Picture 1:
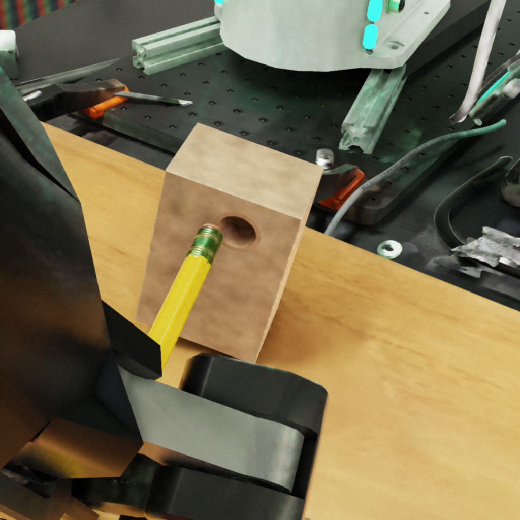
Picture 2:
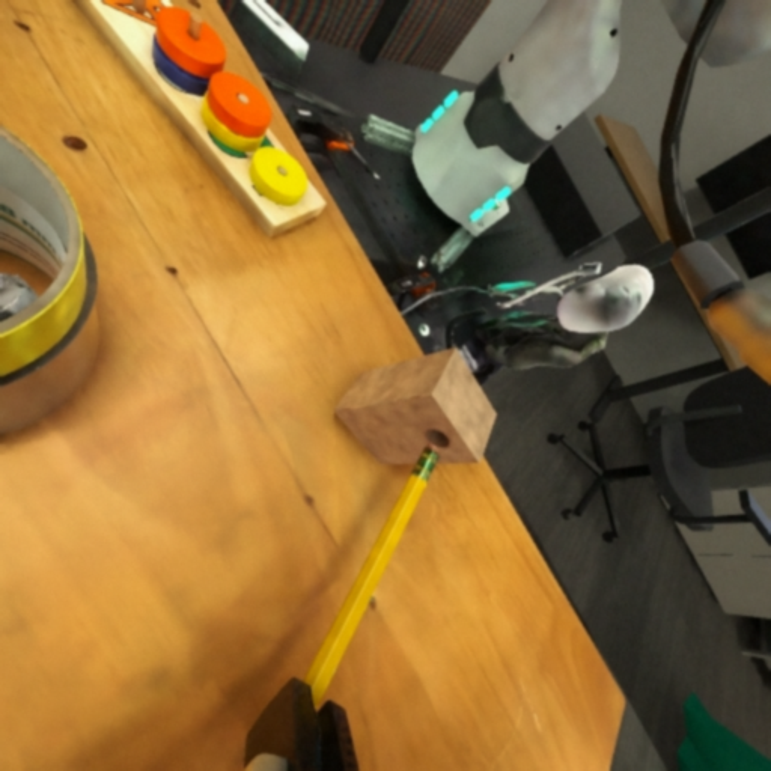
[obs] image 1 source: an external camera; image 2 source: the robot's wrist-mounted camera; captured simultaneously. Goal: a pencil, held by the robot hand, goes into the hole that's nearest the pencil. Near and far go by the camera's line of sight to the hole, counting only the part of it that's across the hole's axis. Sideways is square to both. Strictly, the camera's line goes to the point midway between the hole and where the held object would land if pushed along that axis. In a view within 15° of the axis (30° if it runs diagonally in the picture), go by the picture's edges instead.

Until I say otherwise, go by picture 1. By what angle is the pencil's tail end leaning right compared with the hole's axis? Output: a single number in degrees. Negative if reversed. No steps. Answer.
2
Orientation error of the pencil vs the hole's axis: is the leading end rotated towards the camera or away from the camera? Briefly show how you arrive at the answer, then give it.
If it were straight, the pencil would be seen about 39° from end-on
It's seen about 43° from end-on
Its tail end leans 43 - 39 = 4° away from the camera, so its leading end points towards the camera
So: Towards
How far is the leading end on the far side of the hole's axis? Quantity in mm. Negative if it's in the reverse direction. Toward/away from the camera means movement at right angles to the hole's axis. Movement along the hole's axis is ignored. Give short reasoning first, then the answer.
Picture 1: leading end at (214, 228), hole at (236, 232)
Picture 2: leading end at (434, 446), hole at (437, 438)
Let g be the gap along the axis, d the offset away from picture 1's camera, and s the offset to the right in picture 1
s ≈ -7.3 mm
In picture 1 it looks 2.3 mm out along the axis: 0.62 g + 0.79 d + 0.01 s = 2.3
In picture 2 it looks 0.4 mm across the axis (right is positive): -0.82 d + 0.57 s = 0.4
Solving: g = 10.9 mm, d = -5.6 mm
So: -5.6
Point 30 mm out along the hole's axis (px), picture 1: (210, 283)
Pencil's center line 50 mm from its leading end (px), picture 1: (164, 332)
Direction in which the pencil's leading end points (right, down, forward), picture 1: [0.26, -0.64, 0.73]
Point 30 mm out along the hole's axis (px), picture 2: (414, 487)
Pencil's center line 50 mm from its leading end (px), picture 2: (384, 544)
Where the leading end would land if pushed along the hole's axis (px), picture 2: (442, 429)
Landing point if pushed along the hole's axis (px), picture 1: (223, 211)
